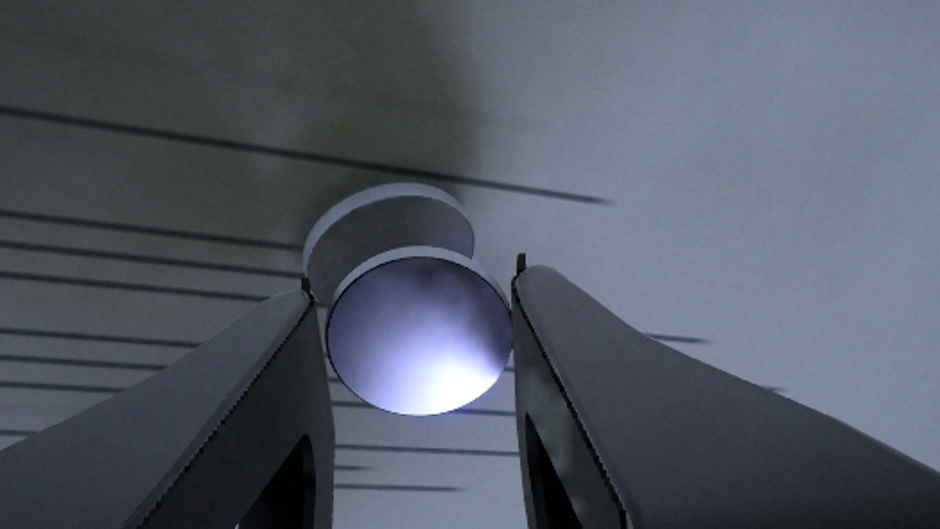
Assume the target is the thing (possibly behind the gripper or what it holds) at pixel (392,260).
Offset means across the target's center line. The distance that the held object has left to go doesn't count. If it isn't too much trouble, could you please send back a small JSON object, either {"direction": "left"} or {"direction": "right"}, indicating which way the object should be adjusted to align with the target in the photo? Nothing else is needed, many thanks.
{"direction": "left"}
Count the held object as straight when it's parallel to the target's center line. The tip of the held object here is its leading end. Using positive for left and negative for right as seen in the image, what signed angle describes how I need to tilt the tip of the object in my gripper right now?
9°
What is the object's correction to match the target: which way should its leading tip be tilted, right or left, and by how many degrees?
Left, 9 degrees
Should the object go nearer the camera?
No
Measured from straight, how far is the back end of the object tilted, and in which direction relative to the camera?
20°, toward the camera
